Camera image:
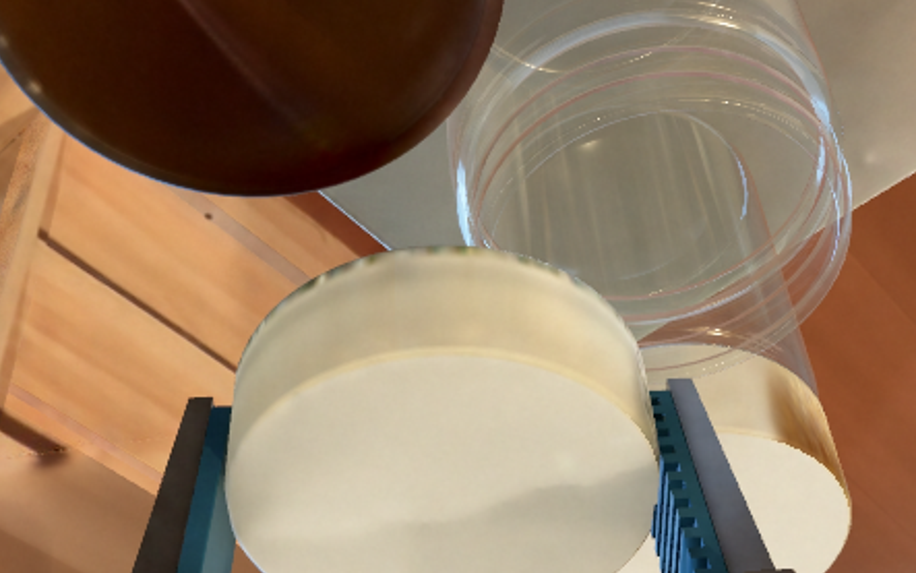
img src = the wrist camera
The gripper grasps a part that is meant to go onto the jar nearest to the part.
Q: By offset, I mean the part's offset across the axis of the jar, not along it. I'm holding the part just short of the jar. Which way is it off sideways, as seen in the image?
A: Left.
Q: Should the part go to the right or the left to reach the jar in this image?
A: The right
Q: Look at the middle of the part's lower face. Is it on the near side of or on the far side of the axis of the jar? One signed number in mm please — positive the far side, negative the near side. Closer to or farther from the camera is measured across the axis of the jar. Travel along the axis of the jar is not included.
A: 9.7
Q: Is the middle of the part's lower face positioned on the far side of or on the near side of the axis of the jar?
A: far side
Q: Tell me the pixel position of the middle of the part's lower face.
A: x=439, y=401
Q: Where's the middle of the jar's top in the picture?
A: x=662, y=256
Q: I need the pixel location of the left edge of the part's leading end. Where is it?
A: x=240, y=427
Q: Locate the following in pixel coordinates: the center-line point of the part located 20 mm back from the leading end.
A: x=444, y=505
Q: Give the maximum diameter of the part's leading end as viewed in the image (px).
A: 411 px
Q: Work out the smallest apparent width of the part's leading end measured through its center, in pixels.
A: 283 px
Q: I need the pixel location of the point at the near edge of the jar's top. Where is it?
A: x=655, y=99
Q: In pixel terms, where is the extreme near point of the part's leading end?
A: x=405, y=246
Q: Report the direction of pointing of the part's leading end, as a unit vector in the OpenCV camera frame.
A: [-0.02, -0.72, 0.69]
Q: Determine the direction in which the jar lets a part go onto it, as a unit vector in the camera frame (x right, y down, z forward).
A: [-0.02, -0.72, 0.69]
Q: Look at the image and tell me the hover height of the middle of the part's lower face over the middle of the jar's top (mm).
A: 14.6 mm
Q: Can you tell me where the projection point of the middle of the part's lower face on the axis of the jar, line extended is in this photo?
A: x=677, y=323
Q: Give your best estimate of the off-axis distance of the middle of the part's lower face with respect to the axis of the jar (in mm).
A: 36.8 mm
